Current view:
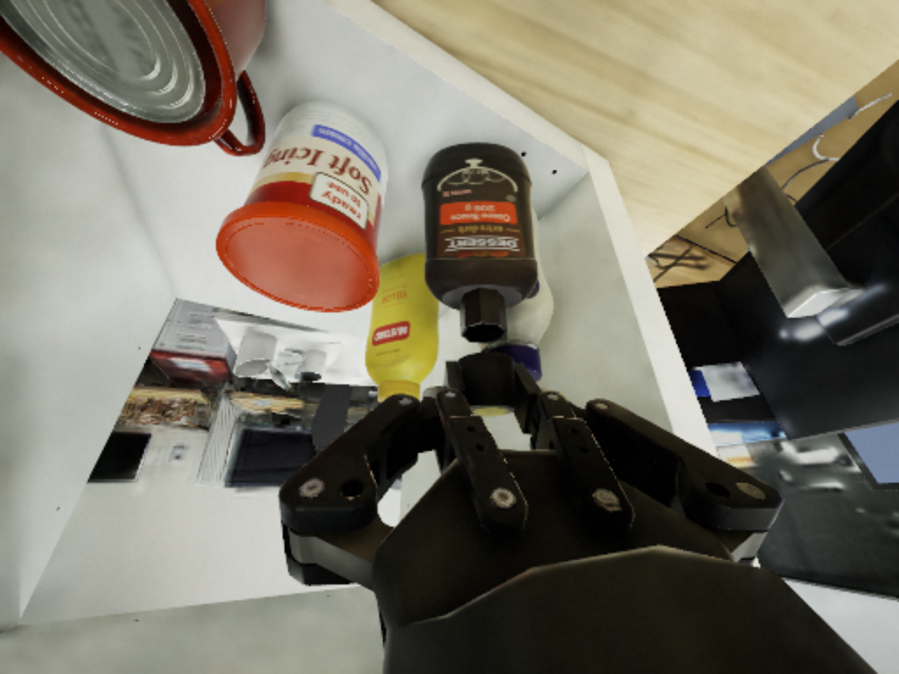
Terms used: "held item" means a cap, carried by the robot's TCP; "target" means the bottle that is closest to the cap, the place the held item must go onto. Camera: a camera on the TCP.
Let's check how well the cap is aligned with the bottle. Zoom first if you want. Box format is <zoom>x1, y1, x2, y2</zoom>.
<zoom>410, 270, 590, 450</zoom>
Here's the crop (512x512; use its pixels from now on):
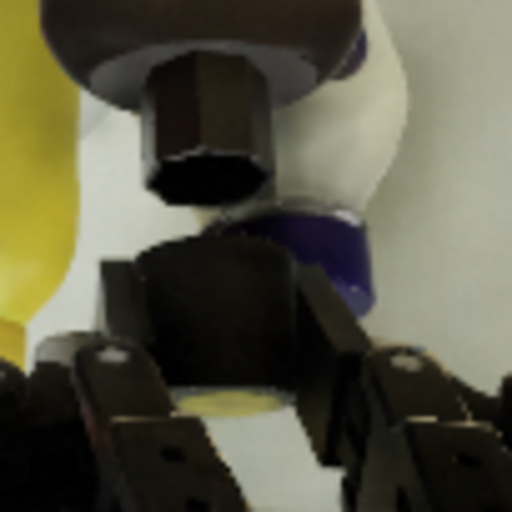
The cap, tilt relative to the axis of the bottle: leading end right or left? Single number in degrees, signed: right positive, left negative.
0
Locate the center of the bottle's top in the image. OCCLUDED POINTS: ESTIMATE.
[208, 181]
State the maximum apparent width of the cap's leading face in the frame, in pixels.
168 px
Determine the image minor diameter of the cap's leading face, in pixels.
61 px
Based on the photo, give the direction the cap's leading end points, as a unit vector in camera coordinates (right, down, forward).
[0.00, -0.90, 0.44]
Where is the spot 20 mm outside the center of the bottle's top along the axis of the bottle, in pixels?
[213, 275]
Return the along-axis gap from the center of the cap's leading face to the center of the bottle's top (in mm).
17 mm
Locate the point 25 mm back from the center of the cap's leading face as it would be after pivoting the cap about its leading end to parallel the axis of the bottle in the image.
[217, 396]
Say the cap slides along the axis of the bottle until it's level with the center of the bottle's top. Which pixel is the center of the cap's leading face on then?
[207, 189]
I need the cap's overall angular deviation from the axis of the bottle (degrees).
1 degree
